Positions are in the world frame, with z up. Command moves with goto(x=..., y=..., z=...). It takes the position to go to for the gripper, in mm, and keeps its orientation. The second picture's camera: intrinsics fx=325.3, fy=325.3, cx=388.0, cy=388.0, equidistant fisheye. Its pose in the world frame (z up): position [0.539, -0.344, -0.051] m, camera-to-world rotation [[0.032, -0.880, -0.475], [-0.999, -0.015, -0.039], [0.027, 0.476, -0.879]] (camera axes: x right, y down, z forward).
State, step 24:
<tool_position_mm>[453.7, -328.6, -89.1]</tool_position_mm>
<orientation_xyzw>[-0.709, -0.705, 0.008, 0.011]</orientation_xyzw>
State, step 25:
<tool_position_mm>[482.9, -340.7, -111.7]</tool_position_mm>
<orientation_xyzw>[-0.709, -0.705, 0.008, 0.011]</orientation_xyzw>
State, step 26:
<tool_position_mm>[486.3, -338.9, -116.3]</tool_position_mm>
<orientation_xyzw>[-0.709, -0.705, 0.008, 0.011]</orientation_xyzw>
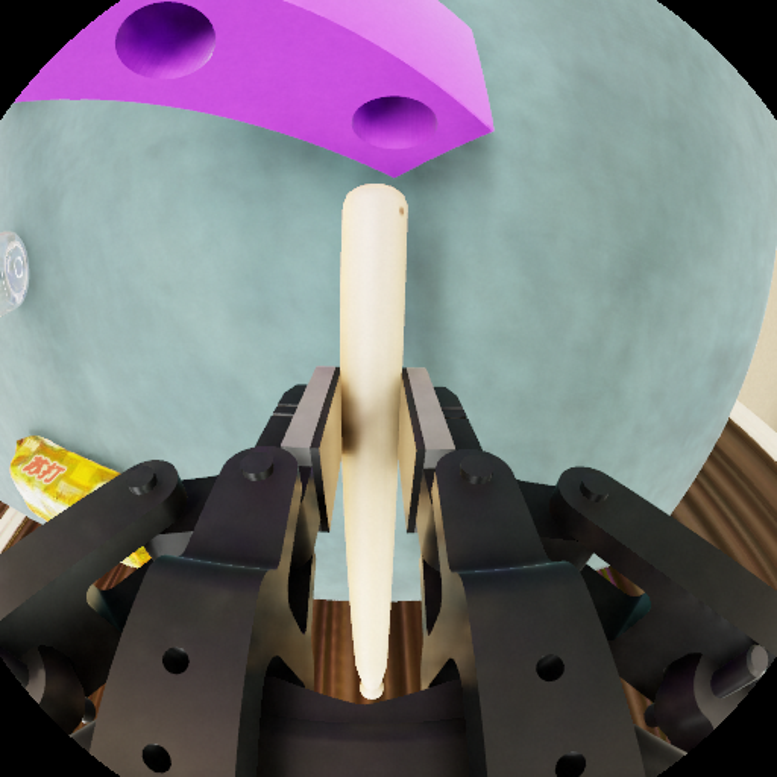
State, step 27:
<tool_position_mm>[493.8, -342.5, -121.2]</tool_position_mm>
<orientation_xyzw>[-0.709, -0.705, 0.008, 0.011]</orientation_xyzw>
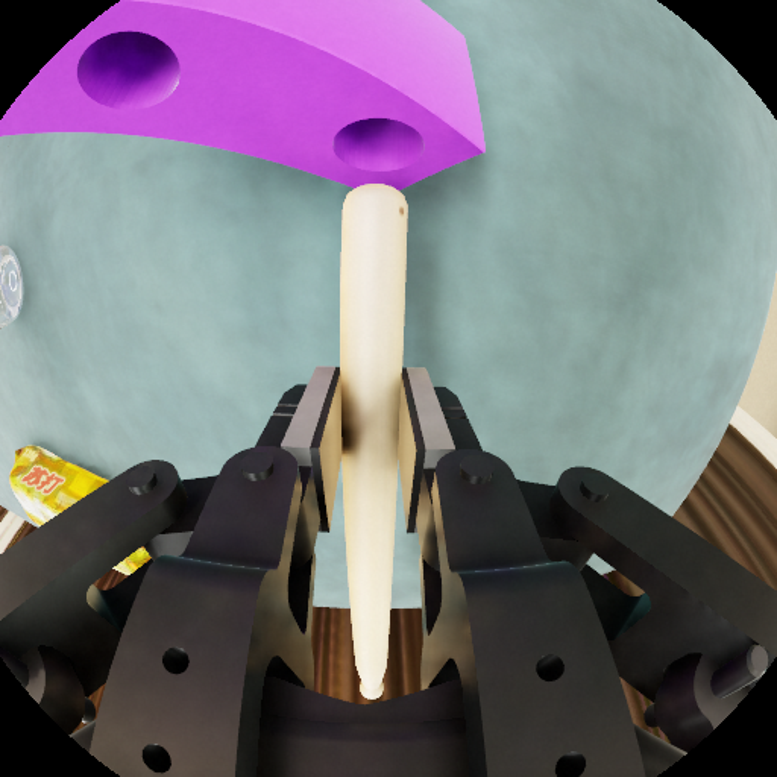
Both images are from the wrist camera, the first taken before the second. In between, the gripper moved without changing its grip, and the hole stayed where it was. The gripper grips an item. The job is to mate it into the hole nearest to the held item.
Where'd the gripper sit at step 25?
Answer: [482.9, -340.7, -111.7]

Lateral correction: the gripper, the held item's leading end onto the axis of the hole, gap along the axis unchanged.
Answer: goto(x=497.5, y=-342.9, z=-113.1)

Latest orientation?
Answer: [-0.709, -0.705, 0.008, 0.011]
